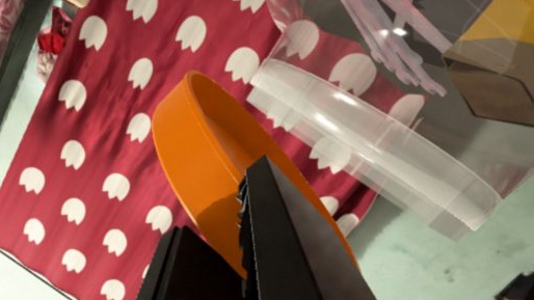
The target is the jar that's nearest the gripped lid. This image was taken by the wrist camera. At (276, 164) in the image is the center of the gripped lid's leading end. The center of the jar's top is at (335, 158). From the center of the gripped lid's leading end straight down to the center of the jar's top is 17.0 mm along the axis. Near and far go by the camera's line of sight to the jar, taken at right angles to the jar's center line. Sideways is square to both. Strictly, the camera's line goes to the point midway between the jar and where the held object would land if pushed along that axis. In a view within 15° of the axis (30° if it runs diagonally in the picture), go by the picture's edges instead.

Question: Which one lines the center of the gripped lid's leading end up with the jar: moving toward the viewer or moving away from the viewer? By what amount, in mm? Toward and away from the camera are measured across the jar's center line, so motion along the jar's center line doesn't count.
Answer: Unclear from this view: somewhere between 1.0 mm away and 27.0 mm away. I'd look again from closer, or from another side.

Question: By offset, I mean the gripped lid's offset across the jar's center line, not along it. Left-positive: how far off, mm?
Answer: 19.8 mm

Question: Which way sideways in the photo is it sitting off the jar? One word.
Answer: left

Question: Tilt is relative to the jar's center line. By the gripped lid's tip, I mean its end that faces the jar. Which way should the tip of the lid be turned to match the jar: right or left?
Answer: Left

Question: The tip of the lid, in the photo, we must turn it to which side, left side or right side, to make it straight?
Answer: left
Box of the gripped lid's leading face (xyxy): [186, 70, 362, 287]
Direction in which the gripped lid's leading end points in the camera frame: [0.74, -0.62, -0.27]
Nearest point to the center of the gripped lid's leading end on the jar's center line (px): (313, 185)
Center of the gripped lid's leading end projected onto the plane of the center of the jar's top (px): (298, 134)
